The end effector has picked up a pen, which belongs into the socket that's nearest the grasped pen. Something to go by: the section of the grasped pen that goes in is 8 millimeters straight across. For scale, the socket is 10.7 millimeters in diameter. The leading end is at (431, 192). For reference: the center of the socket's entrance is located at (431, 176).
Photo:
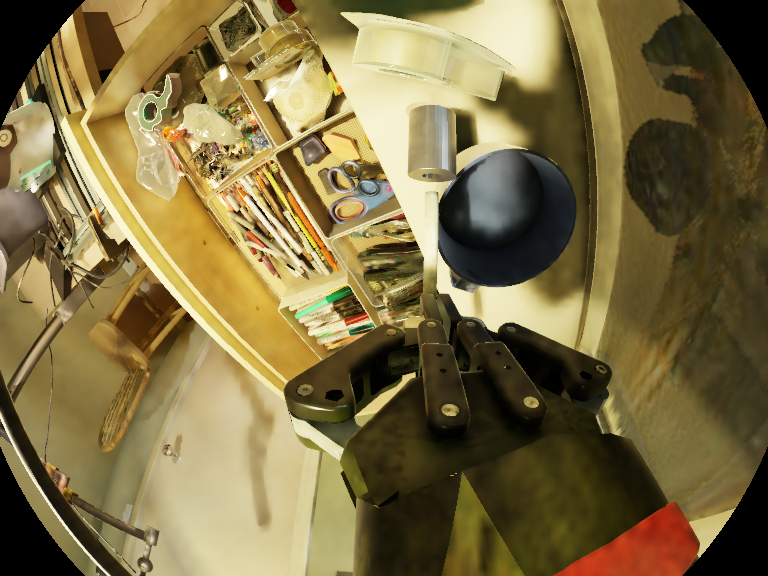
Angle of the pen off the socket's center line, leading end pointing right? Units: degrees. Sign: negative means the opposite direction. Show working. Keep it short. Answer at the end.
Leading end at (431, 192)
50 mm back along its center line: (430, 277)
If it were straight, that would be at (428, 277)
The difference has a component of 2.1 px right
At about 1.71 px/mm, that's 2.1 / 1.71 = 1.2 mm
Its tail end leans asin(1.2 / 50) = 1° that way, so its leading end points left
So: -1
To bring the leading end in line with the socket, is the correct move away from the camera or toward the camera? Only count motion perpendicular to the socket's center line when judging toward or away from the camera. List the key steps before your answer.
Leading end at (431, 192), socket at (431, 176)
Gap along the axis ≈ 7.5 mm
Pushed straight in, it lands at (431, 180)
Its miss has a component of 4.0 px away from the camera
Scale that way ≈ 0.47 px/mm
Offset = 4.0 / 0.47 = 8.5 mm
So: toward
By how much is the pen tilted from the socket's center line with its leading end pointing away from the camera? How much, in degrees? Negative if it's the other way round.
-2
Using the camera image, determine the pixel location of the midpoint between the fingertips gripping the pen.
(432, 308)
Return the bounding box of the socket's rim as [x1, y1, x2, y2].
[422, 173, 441, 178]
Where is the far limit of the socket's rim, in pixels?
(431, 178)
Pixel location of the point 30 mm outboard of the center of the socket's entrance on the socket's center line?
(430, 228)
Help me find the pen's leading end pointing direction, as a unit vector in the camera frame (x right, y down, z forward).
[0.01, -0.99, -0.15]
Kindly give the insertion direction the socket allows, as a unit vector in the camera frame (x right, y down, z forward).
[0.04, -0.99, -0.11]
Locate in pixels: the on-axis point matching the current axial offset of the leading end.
(431, 188)
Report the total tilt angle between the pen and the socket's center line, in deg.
3°
